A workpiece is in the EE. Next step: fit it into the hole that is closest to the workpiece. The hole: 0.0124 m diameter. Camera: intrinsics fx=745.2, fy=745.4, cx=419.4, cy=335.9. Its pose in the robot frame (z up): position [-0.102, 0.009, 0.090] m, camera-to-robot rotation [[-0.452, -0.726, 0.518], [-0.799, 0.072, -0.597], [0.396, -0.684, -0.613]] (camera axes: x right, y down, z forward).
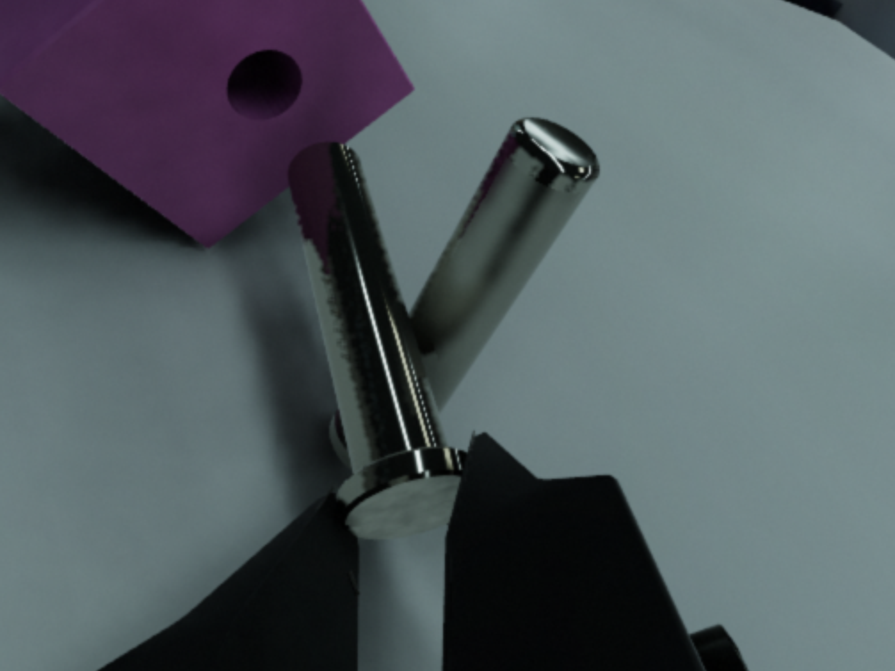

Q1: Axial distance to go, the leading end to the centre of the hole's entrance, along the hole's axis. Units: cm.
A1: 1.4 cm

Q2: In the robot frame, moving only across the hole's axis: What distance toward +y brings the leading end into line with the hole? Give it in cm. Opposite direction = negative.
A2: 0.6

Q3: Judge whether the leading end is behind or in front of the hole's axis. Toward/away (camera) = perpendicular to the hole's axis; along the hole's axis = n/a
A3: behind

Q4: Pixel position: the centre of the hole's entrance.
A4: (265, 86)

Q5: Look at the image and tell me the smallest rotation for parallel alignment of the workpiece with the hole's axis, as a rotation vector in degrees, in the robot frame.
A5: [0, 6, 11]

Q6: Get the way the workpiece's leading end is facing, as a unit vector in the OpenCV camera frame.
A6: [-0.25, -0.79, 0.56]

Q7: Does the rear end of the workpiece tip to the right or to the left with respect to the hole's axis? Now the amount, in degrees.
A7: left, 12°

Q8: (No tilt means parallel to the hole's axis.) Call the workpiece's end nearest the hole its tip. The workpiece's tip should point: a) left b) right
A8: a

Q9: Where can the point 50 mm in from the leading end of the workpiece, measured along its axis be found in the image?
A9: (397, 444)

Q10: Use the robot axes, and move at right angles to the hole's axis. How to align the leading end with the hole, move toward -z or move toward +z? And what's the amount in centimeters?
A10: +z, 0.5 cm

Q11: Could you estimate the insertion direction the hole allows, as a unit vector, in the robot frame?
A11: [1.00, 0.00, 0.00]

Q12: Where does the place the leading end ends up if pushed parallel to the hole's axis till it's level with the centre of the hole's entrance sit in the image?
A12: (291, 116)

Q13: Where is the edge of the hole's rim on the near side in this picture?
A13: (246, 56)

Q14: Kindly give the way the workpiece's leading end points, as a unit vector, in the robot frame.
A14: [0.98, -0.19, 0.10]

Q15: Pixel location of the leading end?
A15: (323, 167)
